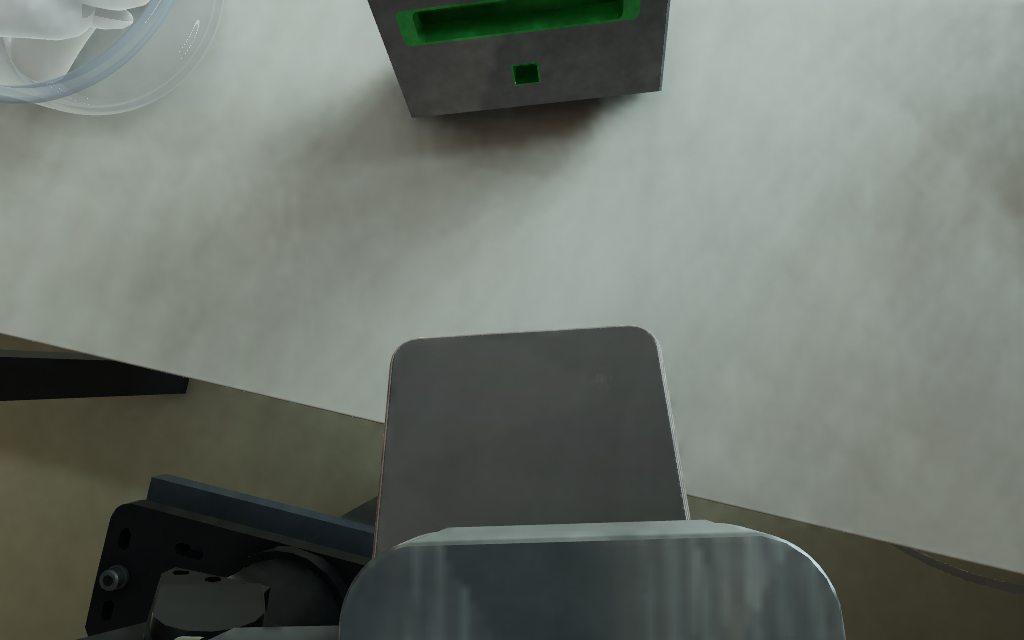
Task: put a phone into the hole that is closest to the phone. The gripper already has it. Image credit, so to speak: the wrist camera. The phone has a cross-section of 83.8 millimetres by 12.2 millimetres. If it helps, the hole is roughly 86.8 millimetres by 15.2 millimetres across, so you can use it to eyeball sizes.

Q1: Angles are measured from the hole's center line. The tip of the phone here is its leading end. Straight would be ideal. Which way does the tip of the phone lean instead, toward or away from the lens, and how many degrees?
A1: Away from the lens, 6°
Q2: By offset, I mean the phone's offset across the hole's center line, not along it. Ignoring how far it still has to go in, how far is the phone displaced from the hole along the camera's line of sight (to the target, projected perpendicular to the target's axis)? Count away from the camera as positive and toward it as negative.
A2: +4.9 mm
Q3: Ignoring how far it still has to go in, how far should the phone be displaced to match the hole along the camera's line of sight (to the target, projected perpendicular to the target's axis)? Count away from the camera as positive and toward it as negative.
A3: -4.9 mm
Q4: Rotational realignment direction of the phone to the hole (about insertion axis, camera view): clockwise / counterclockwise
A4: counterclockwise
